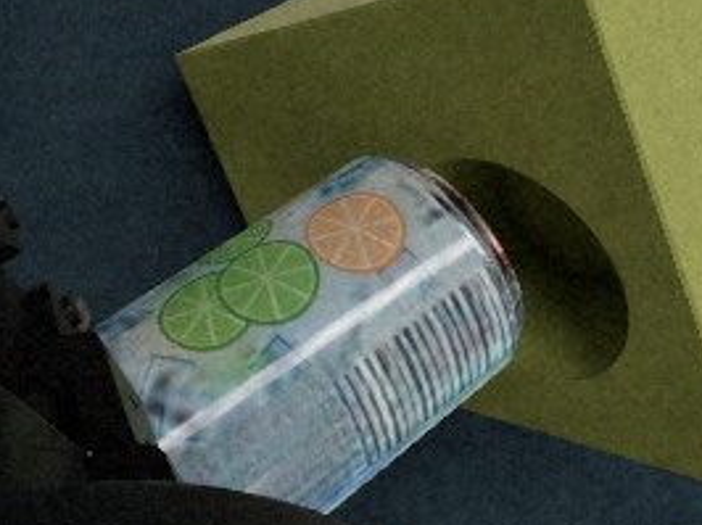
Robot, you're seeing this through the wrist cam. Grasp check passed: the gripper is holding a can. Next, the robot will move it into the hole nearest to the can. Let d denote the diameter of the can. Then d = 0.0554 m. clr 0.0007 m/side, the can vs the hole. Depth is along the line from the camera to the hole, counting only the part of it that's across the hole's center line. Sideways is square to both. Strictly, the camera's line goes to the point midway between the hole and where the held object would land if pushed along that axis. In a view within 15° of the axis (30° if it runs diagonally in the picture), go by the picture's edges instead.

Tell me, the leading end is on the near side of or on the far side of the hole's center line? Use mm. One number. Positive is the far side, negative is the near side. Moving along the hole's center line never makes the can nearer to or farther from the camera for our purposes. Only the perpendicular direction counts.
2.6

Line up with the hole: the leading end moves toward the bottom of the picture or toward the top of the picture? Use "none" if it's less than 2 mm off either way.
Down

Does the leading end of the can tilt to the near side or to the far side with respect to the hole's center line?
Near side

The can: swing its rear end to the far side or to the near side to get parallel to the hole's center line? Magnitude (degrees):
11° to the near side
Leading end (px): (439, 248)
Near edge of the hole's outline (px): (577, 214)
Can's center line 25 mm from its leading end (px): (356, 309)
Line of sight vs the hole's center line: 51°
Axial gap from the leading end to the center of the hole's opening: 8.1 mm
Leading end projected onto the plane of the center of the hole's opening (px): (461, 231)
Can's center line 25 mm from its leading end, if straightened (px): (367, 307)
